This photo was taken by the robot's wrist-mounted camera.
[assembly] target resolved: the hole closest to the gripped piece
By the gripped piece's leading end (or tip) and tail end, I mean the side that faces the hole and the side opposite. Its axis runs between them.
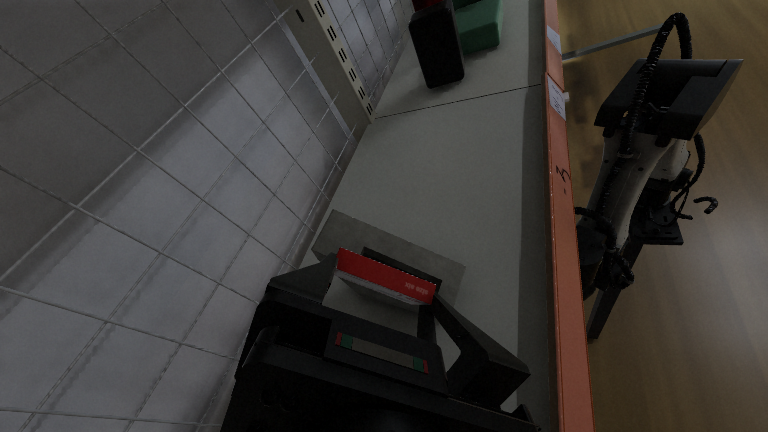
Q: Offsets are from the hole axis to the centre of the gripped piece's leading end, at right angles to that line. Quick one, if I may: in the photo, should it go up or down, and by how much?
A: Up, 8 mm
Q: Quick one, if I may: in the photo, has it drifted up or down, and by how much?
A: Down, 8 mm
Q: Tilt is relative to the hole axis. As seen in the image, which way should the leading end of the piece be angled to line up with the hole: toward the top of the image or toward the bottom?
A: bottom
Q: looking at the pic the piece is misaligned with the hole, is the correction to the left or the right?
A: to the right
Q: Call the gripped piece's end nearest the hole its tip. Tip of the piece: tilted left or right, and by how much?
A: Left by 10°
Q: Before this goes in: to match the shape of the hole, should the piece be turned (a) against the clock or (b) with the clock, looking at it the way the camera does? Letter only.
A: b
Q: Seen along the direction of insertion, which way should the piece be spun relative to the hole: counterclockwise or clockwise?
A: It should be spun clockwise.
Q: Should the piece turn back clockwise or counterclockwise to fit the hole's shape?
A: clockwise
